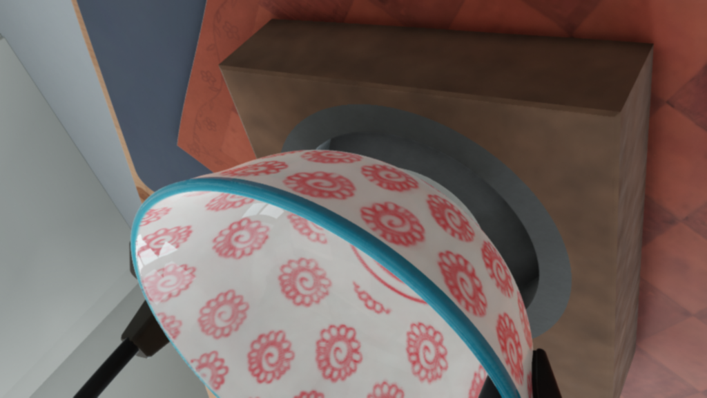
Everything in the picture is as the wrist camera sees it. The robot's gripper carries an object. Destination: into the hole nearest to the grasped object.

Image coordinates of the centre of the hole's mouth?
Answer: (411, 237)

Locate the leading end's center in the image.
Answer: (413, 232)

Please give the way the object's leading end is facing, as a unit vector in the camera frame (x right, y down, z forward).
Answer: [0.52, -0.59, 0.62]

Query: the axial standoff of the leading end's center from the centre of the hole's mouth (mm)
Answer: 4.2

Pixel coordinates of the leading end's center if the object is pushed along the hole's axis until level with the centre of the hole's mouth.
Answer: (419, 223)

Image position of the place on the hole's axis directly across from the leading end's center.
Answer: (405, 246)

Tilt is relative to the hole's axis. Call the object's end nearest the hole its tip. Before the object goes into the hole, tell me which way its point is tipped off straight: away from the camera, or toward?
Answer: Away

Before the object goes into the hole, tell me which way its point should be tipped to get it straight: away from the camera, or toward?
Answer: Toward

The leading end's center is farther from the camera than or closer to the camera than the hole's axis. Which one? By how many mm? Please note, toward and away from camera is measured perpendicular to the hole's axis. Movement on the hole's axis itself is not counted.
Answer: 9.1 mm closer

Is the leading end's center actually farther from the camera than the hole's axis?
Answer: No

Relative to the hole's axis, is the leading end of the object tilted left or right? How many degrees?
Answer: 2° right

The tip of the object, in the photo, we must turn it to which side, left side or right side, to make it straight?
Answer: left
